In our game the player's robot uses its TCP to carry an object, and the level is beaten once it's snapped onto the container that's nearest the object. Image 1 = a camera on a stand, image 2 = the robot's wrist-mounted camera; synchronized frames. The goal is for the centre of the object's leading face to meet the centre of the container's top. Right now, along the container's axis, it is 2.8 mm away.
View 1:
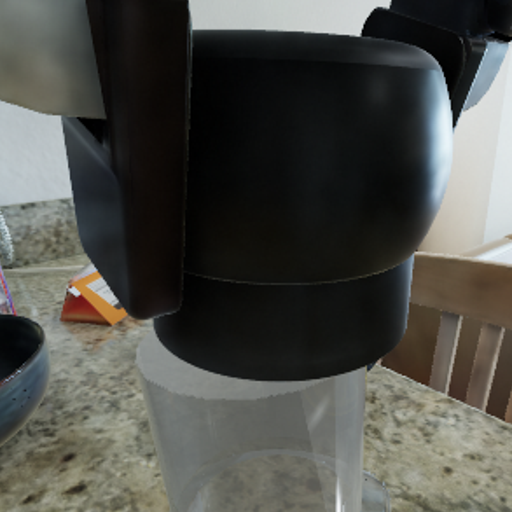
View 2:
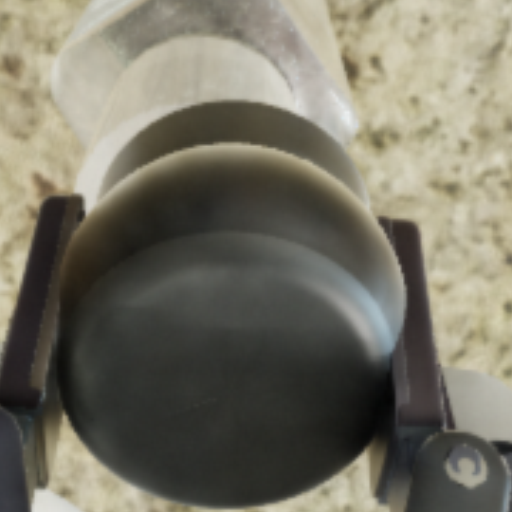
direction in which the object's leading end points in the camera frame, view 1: [-0.03, 0.87, 0.49]
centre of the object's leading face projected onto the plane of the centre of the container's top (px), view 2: [233, 216]
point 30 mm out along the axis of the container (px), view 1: [236, 164]
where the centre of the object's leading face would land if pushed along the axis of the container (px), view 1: [283, 323]
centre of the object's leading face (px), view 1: [282, 310]
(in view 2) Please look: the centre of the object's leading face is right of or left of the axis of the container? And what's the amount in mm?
7.3 mm right
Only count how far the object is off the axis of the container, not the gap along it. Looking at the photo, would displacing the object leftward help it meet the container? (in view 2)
Yes
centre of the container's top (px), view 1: [253, 335]
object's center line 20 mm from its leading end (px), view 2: [231, 291]
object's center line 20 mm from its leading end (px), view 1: [282, 206]
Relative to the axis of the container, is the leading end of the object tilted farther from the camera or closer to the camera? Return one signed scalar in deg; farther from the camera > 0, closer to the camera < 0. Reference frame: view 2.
-5.1
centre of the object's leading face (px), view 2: [233, 223]
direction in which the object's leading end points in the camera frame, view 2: [-0.04, -0.37, 0.93]
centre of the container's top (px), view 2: [192, 215]
